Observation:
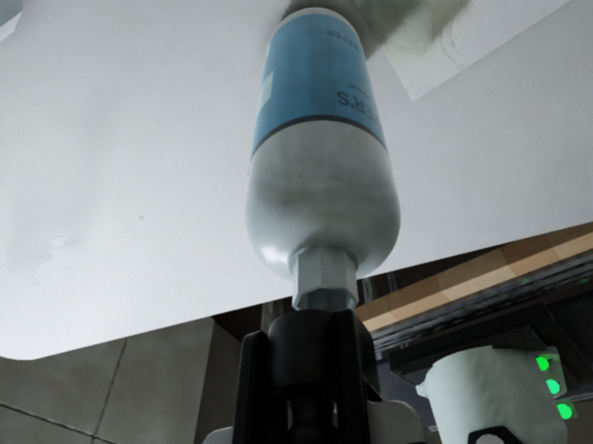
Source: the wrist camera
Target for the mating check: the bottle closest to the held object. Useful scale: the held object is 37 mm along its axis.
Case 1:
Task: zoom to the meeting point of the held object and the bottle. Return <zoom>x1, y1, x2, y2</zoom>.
<zoom>190, 184, 450, 444</zoom>
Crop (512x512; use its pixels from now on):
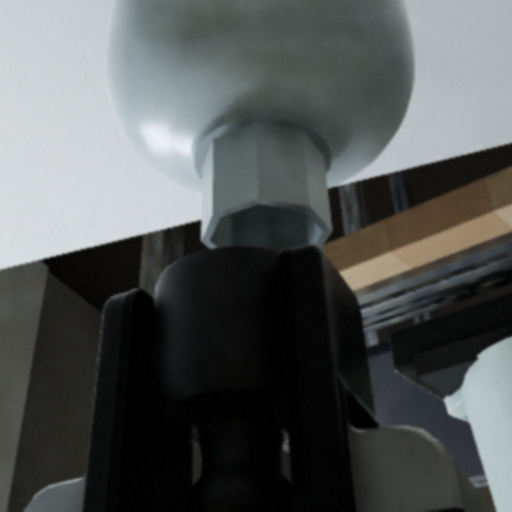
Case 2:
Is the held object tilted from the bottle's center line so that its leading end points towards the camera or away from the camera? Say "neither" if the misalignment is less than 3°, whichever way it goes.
neither
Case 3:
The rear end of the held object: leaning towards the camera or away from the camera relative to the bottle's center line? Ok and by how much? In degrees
0°
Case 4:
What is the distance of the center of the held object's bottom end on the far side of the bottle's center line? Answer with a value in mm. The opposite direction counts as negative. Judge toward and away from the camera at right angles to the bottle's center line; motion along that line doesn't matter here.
4.0
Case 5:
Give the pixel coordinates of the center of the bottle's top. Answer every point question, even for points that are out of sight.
(266, 236)
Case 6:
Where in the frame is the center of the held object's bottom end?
(236, 285)
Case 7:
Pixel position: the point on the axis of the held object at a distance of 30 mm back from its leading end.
(242, 476)
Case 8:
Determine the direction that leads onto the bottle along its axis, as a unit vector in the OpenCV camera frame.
[0.01, -0.73, 0.69]
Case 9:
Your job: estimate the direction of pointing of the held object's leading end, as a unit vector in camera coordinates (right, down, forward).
[0.00, -0.73, 0.69]
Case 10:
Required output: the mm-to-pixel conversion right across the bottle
5.8
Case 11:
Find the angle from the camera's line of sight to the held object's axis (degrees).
62°
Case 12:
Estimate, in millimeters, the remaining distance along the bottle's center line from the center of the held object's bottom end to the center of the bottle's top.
7.1 mm
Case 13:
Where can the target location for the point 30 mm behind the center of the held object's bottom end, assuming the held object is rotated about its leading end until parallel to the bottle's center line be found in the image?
(239, 476)
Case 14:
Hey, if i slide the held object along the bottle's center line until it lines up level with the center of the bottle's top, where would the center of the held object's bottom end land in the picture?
(236, 249)
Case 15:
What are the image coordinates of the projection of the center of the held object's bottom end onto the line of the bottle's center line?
(267, 273)
